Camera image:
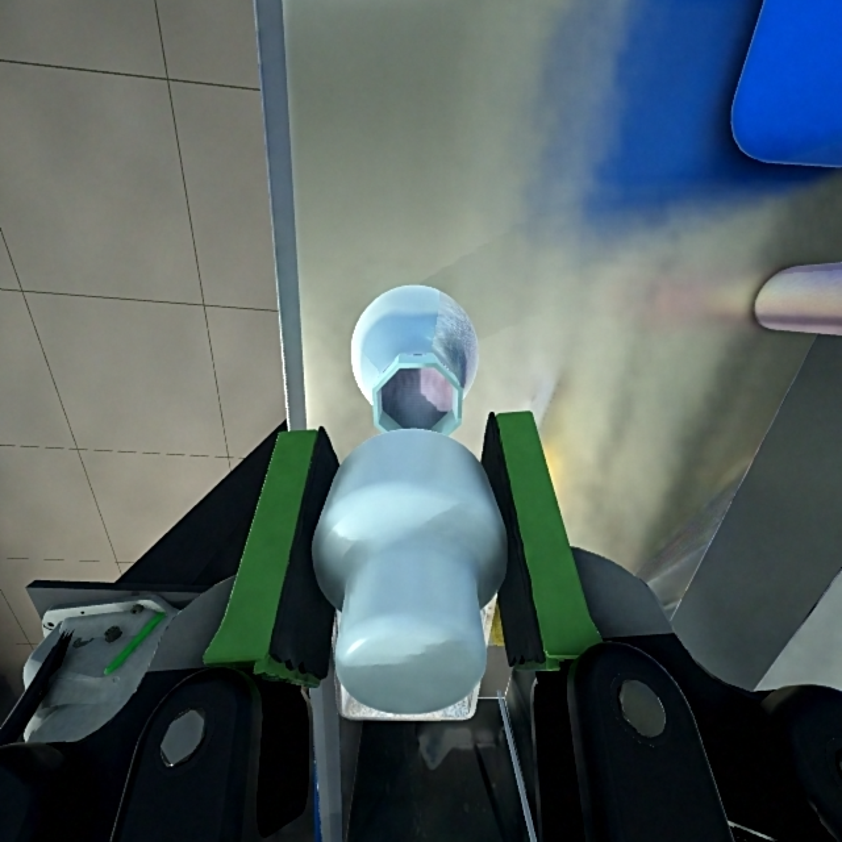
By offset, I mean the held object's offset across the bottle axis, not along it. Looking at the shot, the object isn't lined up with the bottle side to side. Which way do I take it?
Right
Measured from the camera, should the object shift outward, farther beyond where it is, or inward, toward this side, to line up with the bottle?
Inward
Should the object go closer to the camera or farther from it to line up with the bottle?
Closer
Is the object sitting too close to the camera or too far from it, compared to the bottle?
Too far
